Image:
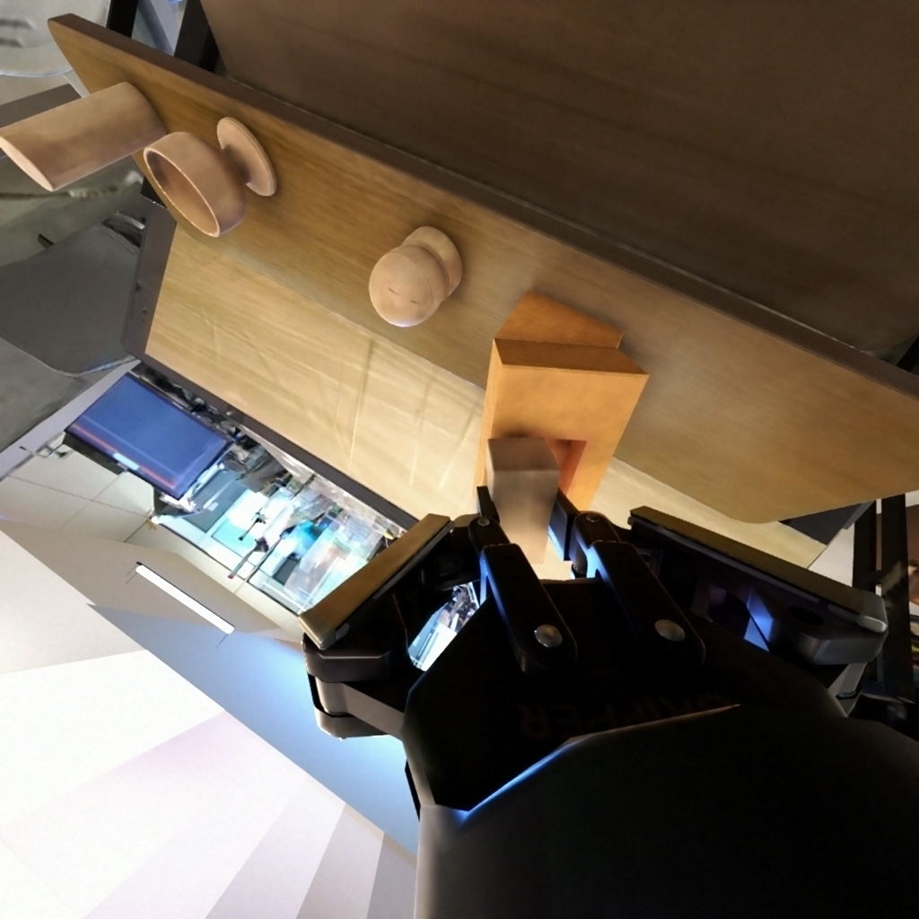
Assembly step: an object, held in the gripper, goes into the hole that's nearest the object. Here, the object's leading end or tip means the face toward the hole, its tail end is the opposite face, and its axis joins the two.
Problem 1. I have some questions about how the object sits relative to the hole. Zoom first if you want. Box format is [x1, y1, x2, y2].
[370, 330, 650, 610]
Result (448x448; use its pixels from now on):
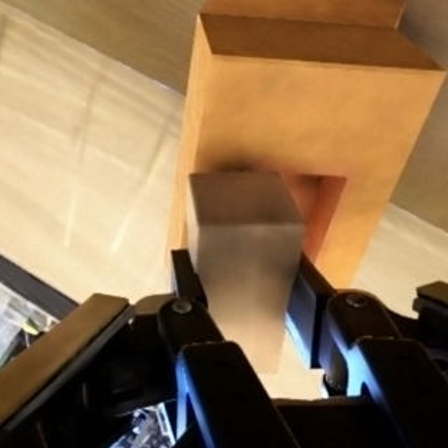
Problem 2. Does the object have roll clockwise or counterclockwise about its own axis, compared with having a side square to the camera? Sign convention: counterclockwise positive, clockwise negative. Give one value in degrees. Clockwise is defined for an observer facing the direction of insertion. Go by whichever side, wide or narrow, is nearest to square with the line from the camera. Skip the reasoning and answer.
-16.2
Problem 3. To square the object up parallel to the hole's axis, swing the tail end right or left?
left
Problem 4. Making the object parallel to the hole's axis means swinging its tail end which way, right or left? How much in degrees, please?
left, 2.2°
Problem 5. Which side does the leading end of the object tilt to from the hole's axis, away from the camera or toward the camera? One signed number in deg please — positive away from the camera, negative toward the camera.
3.9
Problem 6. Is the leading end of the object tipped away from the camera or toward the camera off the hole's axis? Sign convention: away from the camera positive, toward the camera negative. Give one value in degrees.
3.9
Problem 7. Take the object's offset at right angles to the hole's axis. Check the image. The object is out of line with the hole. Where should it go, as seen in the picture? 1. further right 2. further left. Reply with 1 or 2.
1
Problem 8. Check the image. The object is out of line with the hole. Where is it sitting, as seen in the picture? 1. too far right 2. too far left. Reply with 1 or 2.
2
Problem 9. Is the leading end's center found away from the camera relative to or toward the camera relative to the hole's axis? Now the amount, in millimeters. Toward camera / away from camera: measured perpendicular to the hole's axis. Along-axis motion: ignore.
toward, 16.3 mm
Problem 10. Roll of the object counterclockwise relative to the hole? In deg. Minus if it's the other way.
5.0
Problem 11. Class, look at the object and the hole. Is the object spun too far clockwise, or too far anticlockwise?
anticlockwise
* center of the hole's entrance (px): (275, 246)
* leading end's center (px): (226, 248)
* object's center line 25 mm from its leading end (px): (239, 299)
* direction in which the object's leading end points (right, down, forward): [-0.03, -0.54, 0.84]
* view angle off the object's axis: 39.1°
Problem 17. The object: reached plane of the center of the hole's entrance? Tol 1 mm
no
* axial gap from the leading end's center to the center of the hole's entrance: 12.0 mm
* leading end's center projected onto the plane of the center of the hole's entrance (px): (221, 226)
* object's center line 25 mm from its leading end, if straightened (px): (238, 304)
